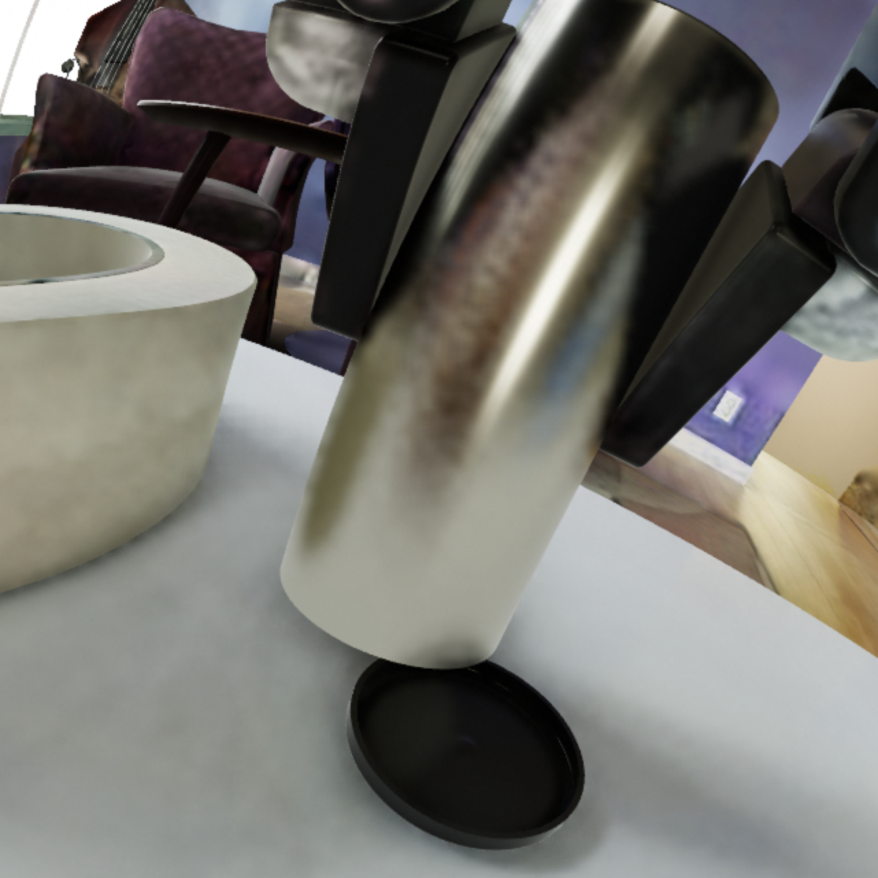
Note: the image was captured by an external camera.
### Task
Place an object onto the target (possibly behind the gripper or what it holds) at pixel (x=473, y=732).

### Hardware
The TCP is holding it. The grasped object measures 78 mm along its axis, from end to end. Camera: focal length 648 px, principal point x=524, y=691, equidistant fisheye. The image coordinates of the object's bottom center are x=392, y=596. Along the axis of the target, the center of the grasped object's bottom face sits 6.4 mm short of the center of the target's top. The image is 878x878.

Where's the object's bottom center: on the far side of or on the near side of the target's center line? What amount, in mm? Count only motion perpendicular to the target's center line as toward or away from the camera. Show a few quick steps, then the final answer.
Bottom at x=392, y=596, target at x=473, y=732
Gap along the axis ≈ 6.4 mm
Pushed straight on, it lands at x=378, y=632
Its miss has a component of 51.2 px to the far side
Scale that way ≈ 4.62 px/mm
Offset = 51.2 / 4.62 = 11.1 mm
Final answer: far side, 11.1 mm

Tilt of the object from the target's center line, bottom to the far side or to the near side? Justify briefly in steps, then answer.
If it were straight, the object would be seen about 57° from end-on
It's seen about 63° from end-on
Its tail end leans 63 - 57 = 6° to the far side, so its bottom points to the near side
Final answer: near side

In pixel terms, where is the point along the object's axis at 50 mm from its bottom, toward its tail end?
x=552, y=243

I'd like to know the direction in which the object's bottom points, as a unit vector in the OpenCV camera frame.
[-0.42, 0.76, 0.49]

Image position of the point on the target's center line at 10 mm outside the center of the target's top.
x=504, y=676

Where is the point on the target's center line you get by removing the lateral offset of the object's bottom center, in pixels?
x=492, y=697
